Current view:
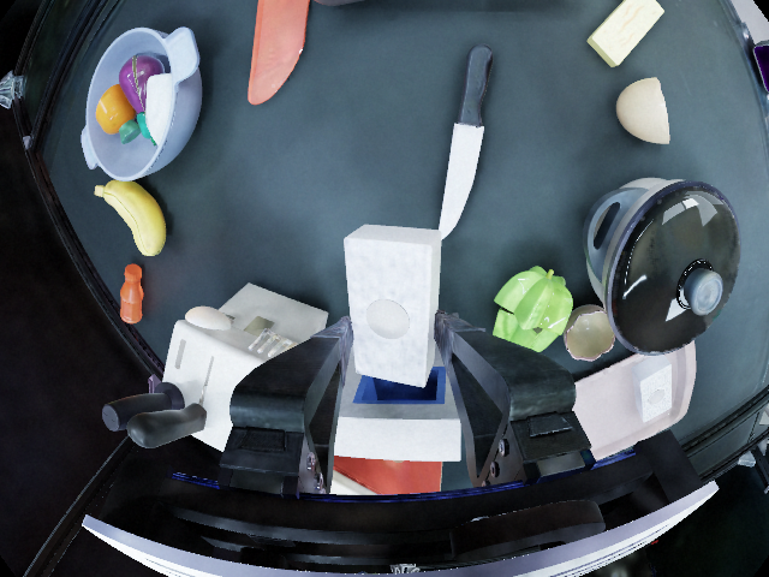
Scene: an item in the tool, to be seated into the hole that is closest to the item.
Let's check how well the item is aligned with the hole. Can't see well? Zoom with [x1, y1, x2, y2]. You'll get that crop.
[250, 210, 540, 500]
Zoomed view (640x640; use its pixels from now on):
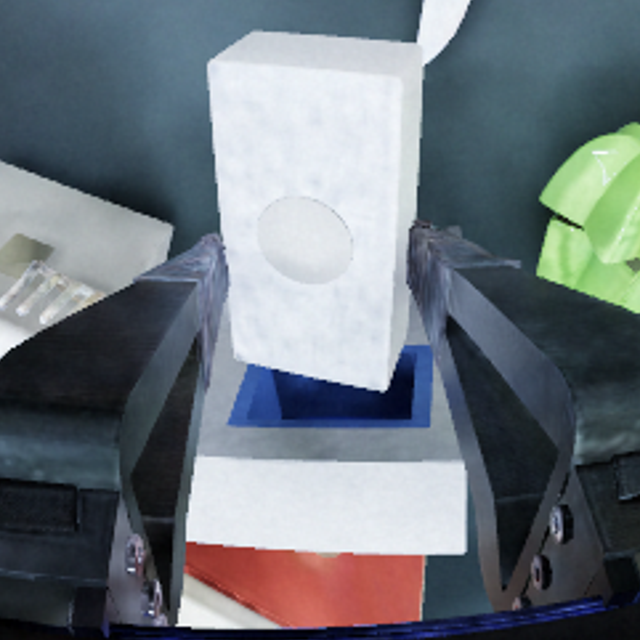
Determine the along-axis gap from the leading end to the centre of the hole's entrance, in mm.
21.3 mm
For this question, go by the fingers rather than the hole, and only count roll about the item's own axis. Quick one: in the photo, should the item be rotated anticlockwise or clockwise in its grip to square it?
It should be rotated anticlockwise in its grip.
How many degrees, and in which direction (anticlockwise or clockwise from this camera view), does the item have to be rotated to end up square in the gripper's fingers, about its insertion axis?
20°, anticlockwise
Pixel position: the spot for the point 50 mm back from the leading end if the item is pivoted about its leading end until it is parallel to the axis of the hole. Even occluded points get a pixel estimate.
(287,153)
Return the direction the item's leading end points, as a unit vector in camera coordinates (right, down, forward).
[0.03, 0.89, 0.46]
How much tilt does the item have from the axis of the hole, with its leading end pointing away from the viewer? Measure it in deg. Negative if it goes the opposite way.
3
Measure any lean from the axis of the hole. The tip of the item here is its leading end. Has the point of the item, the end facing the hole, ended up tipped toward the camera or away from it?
Away from it
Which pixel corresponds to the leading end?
(322,348)
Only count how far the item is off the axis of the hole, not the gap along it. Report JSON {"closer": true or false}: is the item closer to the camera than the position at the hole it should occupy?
{"closer": true}
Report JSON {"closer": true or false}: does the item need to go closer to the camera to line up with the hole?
{"closer": false}
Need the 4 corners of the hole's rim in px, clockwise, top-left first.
(267,354), (416,351), (411,419), (246,418)
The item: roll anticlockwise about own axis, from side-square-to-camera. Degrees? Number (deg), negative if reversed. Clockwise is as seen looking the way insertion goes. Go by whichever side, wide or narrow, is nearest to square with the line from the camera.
-18
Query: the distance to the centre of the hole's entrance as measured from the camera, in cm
19.0 cm
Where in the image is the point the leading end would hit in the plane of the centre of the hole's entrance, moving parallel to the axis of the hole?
(333,412)
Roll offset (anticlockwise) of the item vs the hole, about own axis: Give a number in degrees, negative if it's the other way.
-9
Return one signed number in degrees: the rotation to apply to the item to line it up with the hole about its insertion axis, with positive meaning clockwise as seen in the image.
-9
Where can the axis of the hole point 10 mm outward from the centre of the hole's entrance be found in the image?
(329,356)
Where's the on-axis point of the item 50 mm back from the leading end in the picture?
(319,155)
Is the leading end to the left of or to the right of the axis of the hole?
Left
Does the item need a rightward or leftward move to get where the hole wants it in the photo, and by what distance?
Rightward, 1.4 mm
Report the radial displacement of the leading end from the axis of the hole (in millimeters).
10.4 mm
